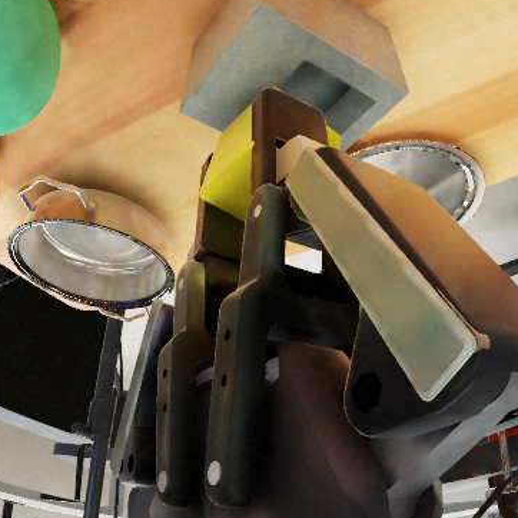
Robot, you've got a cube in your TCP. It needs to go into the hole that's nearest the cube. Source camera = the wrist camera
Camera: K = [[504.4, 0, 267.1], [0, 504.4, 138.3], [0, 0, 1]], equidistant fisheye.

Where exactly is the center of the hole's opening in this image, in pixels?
(313, 110)
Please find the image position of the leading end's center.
(279, 135)
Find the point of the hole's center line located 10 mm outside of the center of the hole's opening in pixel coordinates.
(315, 130)
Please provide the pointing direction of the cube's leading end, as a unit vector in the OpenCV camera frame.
[0.16, -0.63, 0.76]
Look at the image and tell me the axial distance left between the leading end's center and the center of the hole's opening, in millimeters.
8 mm
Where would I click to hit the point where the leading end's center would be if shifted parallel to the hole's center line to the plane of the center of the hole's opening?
(279, 118)
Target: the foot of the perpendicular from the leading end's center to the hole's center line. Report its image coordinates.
(315, 126)
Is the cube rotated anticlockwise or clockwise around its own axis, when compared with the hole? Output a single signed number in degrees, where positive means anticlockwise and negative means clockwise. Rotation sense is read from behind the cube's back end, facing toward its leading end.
-3
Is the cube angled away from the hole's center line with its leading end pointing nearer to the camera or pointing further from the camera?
further
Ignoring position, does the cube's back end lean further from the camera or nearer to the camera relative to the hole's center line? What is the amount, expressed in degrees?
nearer, 6°
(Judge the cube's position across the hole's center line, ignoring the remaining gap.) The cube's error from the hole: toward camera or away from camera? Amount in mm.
Away from camera, 3 mm.
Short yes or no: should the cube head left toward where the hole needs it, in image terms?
No
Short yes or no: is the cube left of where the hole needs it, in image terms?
Yes
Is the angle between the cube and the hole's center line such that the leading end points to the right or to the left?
right
